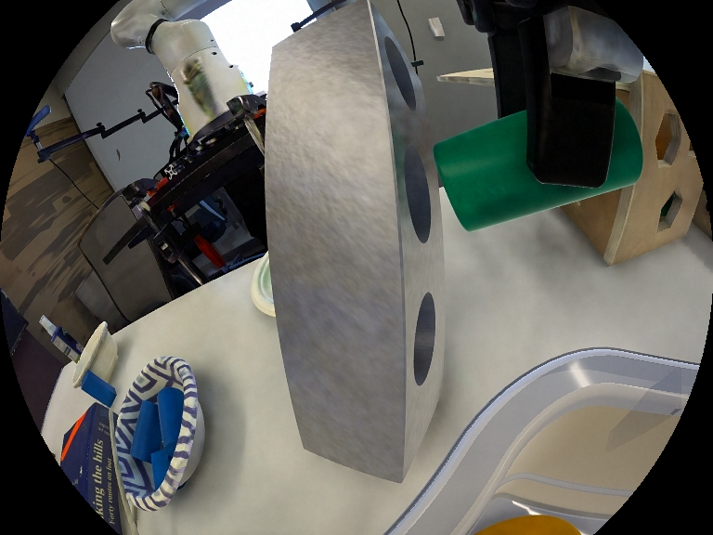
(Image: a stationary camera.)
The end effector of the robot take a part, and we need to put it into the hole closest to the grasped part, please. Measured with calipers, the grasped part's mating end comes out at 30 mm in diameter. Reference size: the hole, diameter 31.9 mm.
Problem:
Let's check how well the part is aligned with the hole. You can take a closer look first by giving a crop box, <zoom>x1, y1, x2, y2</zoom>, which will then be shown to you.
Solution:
<zoom>400, 100, 580, 280</zoom>
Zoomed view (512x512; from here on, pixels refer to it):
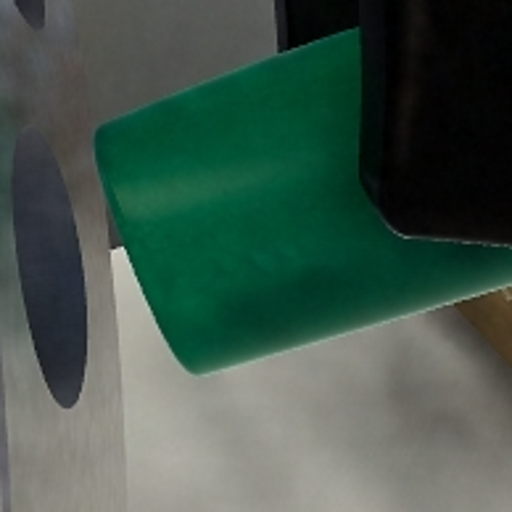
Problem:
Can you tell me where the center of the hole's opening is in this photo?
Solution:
(56, 266)
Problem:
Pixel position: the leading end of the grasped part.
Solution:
(148, 251)
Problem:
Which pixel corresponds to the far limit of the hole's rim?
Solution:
(82, 262)
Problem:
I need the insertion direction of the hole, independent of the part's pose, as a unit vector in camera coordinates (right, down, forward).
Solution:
[-0.87, 0.02, 0.48]
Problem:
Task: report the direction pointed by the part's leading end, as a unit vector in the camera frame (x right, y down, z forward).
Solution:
[-0.78, 0.24, 0.59]
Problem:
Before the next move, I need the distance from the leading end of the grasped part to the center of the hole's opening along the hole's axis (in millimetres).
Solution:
10 mm
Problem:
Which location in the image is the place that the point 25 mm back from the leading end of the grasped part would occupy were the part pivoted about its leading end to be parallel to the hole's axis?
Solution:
(367, 237)
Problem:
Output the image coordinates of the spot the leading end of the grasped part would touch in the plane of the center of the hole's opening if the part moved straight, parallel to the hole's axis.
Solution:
(60, 260)
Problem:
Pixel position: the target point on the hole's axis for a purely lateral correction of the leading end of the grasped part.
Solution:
(147, 256)
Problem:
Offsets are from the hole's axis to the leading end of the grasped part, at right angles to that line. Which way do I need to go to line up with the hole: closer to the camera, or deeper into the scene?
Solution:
Closer to the camera.
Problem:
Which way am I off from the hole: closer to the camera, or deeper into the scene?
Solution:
Deeper into the scene.
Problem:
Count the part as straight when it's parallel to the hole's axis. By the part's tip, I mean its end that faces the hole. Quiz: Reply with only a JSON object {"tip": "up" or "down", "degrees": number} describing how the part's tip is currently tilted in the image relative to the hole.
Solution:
{"tip": "down", "degrees": 14}
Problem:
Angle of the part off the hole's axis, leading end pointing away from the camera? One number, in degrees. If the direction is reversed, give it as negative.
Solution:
+4
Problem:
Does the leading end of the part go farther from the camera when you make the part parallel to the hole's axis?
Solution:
No
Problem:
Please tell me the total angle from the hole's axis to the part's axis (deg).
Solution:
15°
